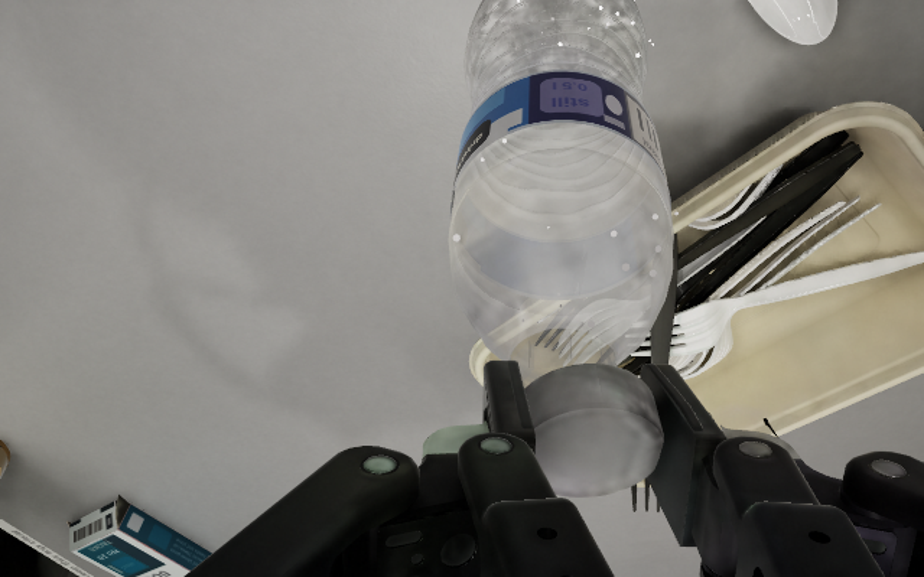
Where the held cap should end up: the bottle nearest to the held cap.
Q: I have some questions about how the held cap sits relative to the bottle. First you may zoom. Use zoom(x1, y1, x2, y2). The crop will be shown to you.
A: zoom(440, 270, 680, 510)
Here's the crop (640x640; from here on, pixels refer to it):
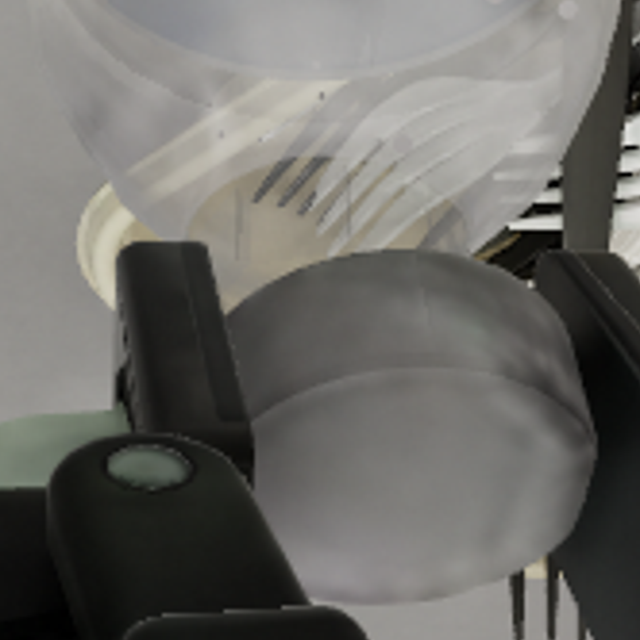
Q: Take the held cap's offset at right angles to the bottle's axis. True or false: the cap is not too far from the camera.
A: True
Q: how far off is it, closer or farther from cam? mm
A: closer, 6.6 mm
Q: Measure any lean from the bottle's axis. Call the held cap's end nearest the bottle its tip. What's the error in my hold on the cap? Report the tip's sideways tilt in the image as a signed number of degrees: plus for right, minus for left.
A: -5°
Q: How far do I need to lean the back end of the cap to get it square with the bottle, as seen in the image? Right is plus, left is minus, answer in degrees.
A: -5°
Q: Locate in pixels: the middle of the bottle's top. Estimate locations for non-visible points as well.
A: (327, 334)
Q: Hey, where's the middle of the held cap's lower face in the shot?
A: (379, 372)
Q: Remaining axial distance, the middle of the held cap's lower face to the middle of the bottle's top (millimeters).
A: 9.5 mm
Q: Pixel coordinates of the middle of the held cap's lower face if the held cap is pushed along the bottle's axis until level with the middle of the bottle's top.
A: (375, 281)
